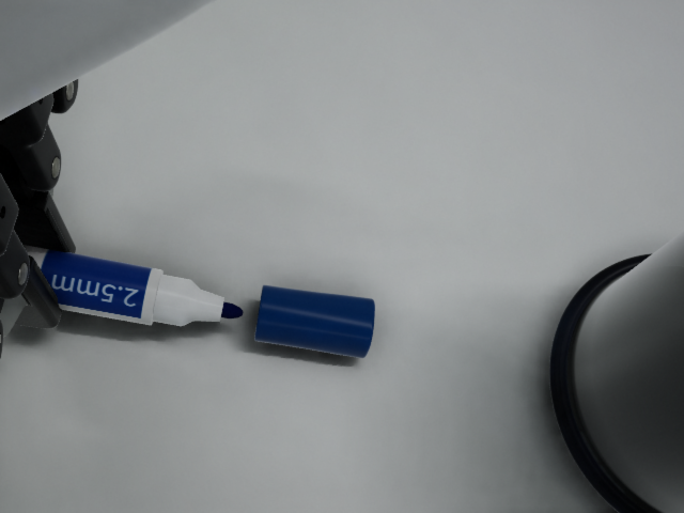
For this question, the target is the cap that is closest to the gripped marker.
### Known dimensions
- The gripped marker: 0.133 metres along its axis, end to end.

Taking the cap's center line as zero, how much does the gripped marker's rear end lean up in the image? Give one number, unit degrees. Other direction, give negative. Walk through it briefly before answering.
Leading end at (243, 313)
30 mm back along its center line: (135, 293)
If it were straight, that would be at (135, 297)
The difference has a component of 4.0 px up in the image
At about 3.63 px/mm, that's 4.0 / 3.63 = 1.1 mm
Its rear end leans asin(1.1 / 30) = 2° that way, so its leading end points down in the image
So: 2
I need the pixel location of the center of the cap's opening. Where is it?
(258, 312)
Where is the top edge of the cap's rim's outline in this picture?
(262, 288)
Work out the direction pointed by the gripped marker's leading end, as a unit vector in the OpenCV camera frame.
[0.97, 0.19, 0.15]
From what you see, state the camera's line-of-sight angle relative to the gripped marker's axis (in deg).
87
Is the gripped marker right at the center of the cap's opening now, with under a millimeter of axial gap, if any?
No
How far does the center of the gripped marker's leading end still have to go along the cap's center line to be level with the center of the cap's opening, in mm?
4.2 mm
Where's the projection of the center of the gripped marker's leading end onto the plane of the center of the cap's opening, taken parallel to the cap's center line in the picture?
(257, 315)
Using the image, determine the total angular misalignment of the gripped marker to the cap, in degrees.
4
